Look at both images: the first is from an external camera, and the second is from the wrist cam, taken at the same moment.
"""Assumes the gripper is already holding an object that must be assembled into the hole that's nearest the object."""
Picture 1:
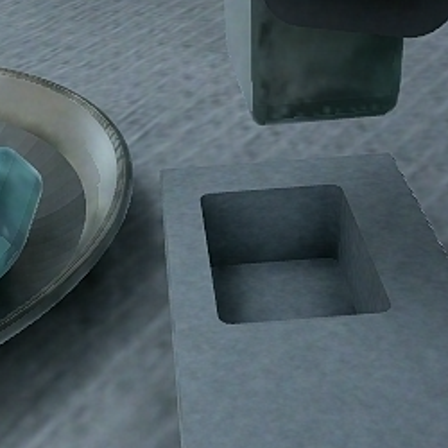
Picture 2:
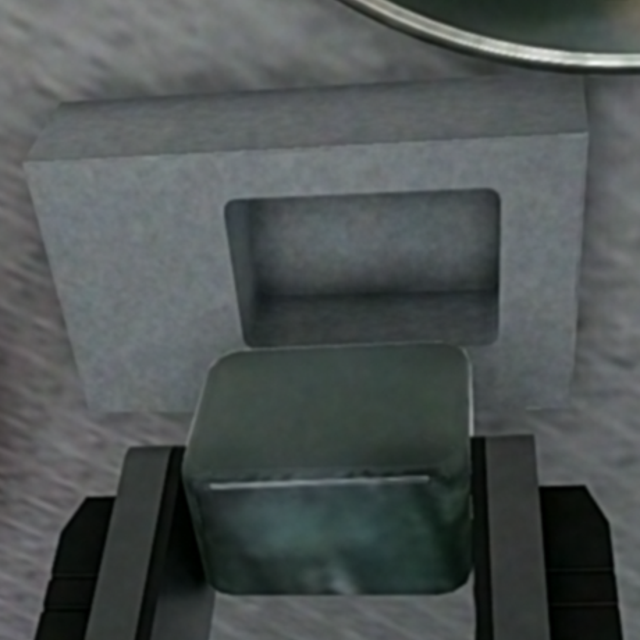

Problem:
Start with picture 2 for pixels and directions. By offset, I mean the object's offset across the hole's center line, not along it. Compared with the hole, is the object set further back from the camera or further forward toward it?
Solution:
Further back
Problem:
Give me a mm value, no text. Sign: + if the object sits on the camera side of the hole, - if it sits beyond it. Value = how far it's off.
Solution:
-2.2
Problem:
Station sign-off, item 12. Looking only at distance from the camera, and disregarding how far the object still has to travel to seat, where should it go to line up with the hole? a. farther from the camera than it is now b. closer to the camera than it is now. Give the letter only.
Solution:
b
